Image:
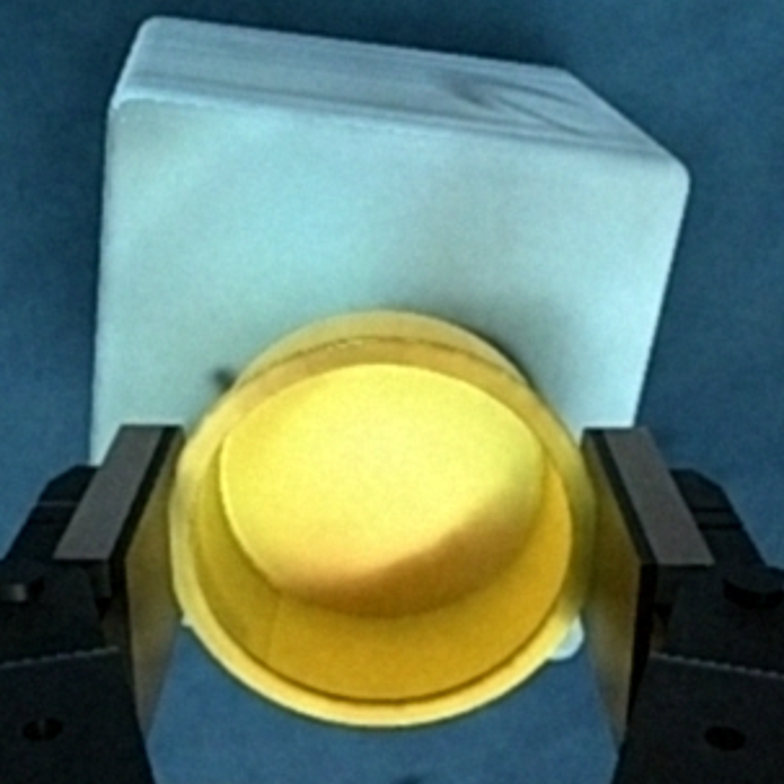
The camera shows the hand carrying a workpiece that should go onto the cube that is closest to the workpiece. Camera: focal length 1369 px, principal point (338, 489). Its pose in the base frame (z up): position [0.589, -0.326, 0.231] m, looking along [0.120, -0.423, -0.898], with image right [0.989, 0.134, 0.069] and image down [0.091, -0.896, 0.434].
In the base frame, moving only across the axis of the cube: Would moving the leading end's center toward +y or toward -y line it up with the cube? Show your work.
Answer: Move to the right ≈ 0.6 mm, along [0.94, 0.35, 0.00]
Move further from the camera ≈ -3.3 mm, along [0.35, -0.94, 0.00]
y: 0.6 × 0.35 + -3.3 × -0.94 = 3.3 mm
=> +y
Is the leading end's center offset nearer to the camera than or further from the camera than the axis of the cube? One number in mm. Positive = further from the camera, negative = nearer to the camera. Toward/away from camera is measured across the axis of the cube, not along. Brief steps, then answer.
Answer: Leading end at (380, 473), cube at (371, 410)
Gap along the axis ≈ 11.9 mm
Pushed straight on, it lands at (371, 434)
Its miss has a component of 23.5 px further from the camera
Scale that way ≈ 7.19 px/mm
Offset = 23.5 / 7.19 = 3.3 mm
=> 3.3
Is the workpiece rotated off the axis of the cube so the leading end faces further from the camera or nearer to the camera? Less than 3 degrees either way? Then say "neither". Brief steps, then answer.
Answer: If it were straight, the workpiece would be seen about 26° from end-on
It's seen about 25° from end-on
Its rear end leans 26 - 25 = 1° nearer to the camera, so its leading end points further from the camera
=> neither
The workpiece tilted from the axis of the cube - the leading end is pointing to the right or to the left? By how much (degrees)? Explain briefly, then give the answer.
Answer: Leading end at (380, 473)
10 mm back along its center line: (380, 510)
If it were straight, that would be at (389, 511)
The difference has a component of 8.2 px to the left
At about 8.81 px/mm, that's 8.2 / 8.81 = 0.9 mm
Its rear end leans asin(0.9 / 10) = 5° that way, so its leading end points to the right
=> right, 5 degrees
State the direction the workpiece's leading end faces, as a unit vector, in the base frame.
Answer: [0.10, 0.00, -1.00]
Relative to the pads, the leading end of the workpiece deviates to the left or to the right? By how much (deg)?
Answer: 0 degrees
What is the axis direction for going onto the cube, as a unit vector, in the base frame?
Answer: [0.00, 0.00, -1.00]
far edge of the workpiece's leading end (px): (414, 620)
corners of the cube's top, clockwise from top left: (113, 92), (700, 166), (577, 664), (80, 625)
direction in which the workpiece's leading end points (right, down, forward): [0.03, -0.43, 0.90]
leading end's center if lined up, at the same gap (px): (380, 448)
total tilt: 6 degrees
